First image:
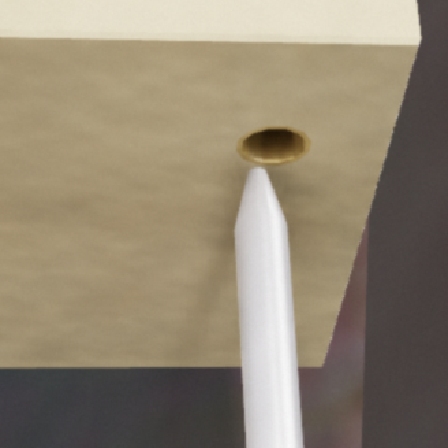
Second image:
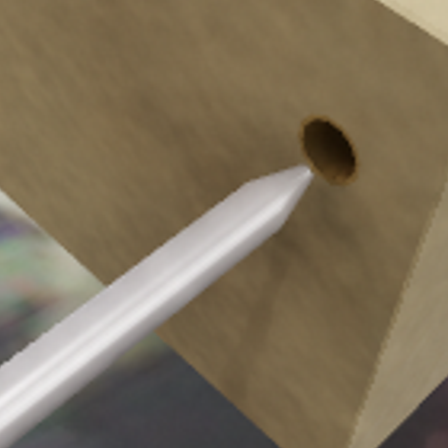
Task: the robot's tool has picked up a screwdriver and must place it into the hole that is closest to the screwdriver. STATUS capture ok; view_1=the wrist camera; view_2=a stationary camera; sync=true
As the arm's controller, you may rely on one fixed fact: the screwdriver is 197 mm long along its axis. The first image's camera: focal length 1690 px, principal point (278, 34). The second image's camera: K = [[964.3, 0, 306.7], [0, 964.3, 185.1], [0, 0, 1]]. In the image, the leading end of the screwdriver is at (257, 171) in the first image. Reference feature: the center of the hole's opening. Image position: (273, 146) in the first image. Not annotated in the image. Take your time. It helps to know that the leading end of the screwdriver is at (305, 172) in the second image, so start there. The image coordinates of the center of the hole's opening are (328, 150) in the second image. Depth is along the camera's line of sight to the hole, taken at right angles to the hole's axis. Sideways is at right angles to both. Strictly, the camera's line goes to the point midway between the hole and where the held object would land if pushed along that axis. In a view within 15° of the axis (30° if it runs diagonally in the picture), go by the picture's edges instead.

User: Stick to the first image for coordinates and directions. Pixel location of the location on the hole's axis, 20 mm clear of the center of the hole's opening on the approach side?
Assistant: (285, 332)
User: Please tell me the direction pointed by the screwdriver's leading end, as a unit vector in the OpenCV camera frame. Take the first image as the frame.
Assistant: [-0.06, -0.85, 0.53]
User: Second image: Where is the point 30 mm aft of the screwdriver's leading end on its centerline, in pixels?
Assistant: (46, 372)
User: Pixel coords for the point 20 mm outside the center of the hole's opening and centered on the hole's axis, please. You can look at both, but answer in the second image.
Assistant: (163, 262)
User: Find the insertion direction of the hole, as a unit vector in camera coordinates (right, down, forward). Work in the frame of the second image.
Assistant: [0.66, -0.46, 0.59]
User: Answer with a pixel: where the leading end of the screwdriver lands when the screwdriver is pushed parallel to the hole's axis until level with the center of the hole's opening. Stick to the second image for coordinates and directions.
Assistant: (311, 168)
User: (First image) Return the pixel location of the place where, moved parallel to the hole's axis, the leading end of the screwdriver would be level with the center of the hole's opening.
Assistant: (256, 164)
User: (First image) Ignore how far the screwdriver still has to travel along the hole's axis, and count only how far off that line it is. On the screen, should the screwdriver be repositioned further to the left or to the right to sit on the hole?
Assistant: It should be repositioned further to the right.
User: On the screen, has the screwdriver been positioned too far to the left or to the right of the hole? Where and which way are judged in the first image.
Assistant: It has been positioned too far to the left.
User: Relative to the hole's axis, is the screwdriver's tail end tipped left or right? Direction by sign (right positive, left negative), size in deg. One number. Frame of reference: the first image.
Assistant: 0
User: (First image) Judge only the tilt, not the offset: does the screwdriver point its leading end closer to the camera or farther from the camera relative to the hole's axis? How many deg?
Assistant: Closer, 4°
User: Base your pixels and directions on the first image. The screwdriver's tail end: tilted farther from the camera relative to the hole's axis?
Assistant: Yes
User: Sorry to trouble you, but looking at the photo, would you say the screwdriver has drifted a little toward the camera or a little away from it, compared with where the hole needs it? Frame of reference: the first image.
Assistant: away
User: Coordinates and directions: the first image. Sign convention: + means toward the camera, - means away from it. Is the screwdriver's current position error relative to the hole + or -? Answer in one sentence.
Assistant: The error is -.
